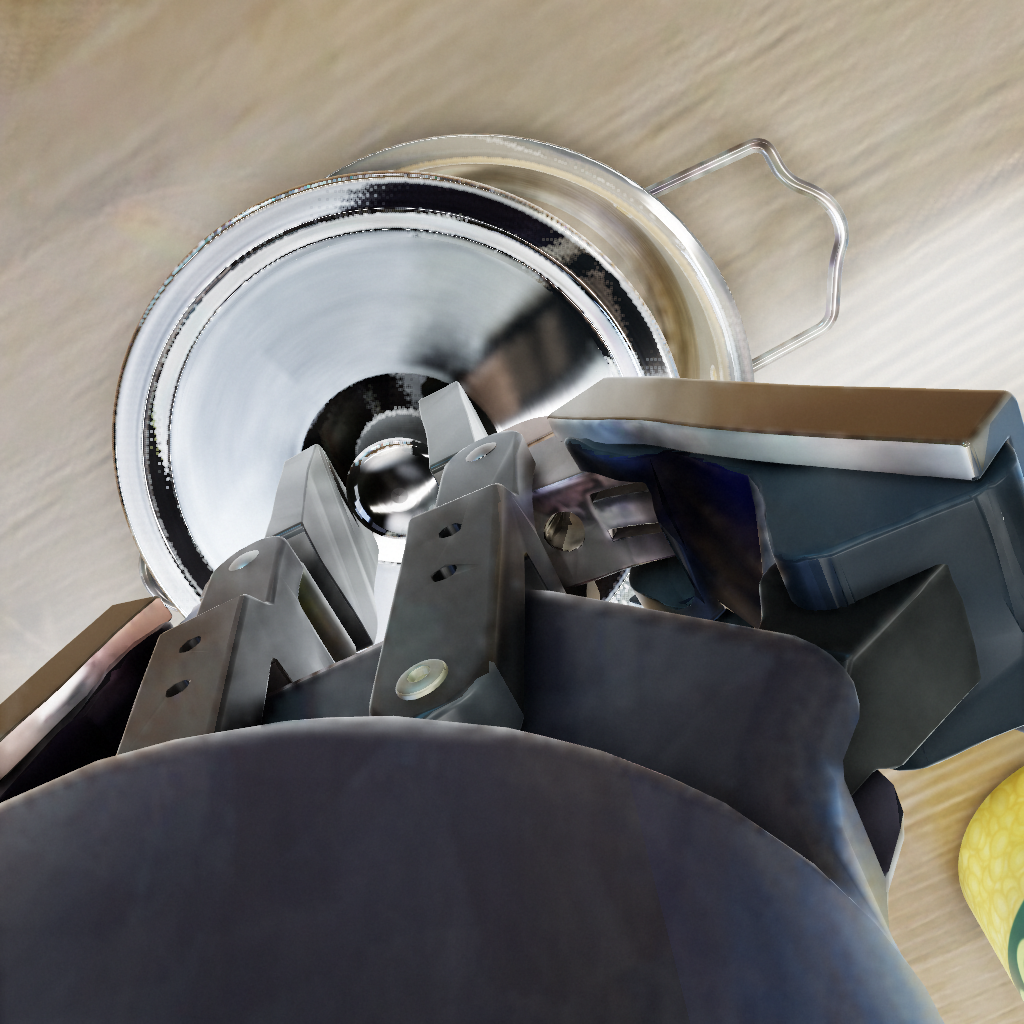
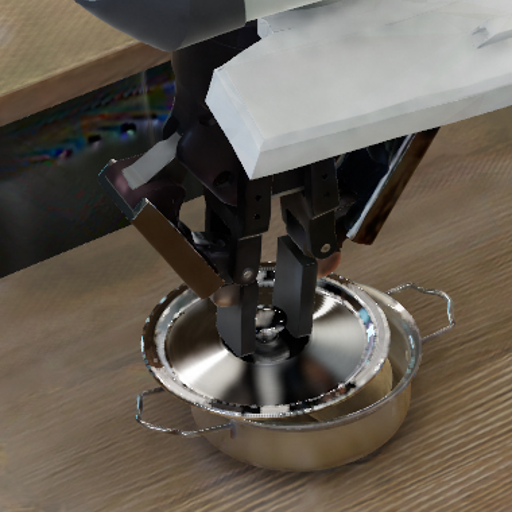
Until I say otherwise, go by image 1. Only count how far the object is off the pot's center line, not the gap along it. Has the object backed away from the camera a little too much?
Yes
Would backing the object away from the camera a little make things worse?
Yes
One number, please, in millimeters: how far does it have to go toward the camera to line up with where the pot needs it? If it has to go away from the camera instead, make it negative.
+7 mm
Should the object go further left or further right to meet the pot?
right
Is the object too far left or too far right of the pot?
left
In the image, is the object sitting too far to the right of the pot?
No
